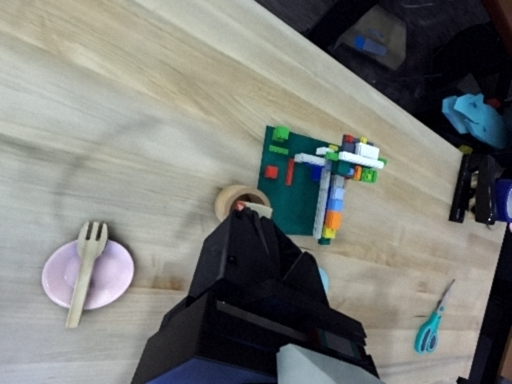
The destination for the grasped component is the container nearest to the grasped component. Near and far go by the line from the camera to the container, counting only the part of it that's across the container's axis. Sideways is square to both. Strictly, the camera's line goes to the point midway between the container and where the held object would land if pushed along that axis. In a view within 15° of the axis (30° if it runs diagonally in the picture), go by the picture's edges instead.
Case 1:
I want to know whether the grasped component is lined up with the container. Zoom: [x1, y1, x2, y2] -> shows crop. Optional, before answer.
[200, 170, 300, 270]
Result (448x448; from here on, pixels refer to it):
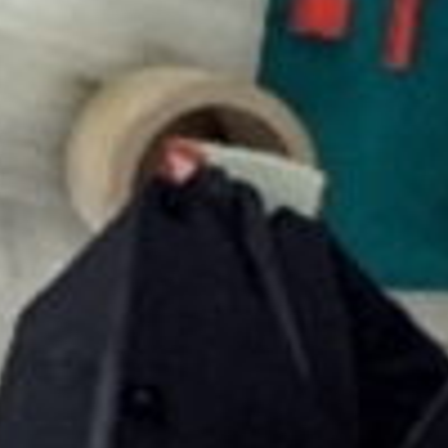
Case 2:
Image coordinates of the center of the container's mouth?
(217, 191)
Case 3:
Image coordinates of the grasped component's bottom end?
(212, 202)
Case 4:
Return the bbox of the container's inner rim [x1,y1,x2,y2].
[132, 105, 296, 276]
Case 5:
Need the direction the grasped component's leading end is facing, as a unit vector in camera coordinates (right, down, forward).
[-0.37, -0.08, 0.93]
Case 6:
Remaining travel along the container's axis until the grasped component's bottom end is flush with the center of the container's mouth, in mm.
Can't tell exactly at this size: roughly 0 to 14 mm. A closer look would settle it.
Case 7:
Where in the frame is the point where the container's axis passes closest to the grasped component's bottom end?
(219, 192)
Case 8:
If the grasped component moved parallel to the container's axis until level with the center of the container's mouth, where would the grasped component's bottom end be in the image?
(210, 201)
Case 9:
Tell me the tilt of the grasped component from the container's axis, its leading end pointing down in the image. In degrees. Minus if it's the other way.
0
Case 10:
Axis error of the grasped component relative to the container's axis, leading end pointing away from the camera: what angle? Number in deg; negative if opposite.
0
